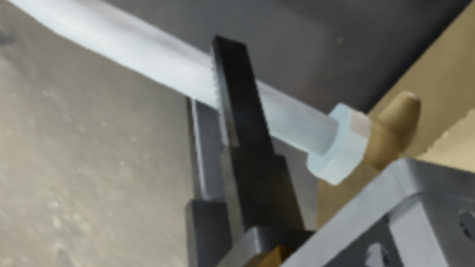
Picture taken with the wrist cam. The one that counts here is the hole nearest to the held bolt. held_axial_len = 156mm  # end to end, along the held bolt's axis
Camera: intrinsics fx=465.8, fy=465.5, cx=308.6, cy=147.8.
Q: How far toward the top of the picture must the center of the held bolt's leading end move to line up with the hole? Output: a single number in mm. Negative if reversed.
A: 15.2
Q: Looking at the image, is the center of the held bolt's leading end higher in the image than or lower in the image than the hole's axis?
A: Lower
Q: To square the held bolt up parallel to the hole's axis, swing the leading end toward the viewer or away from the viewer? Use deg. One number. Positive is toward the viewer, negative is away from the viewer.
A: 1
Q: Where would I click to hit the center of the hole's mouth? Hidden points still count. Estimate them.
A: (390, 131)
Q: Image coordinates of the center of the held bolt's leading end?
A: (350, 150)
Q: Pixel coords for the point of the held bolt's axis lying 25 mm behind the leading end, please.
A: (300, 125)
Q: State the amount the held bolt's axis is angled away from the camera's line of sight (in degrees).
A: 66
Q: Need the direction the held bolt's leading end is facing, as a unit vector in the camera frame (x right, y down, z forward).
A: [0.85, 0.41, 0.33]
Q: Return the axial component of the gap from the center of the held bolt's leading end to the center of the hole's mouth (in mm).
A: 12.3
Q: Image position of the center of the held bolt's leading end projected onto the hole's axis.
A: (367, 118)
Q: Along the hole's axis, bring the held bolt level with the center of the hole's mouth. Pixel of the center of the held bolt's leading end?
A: (373, 162)
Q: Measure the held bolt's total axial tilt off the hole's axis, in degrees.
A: 1
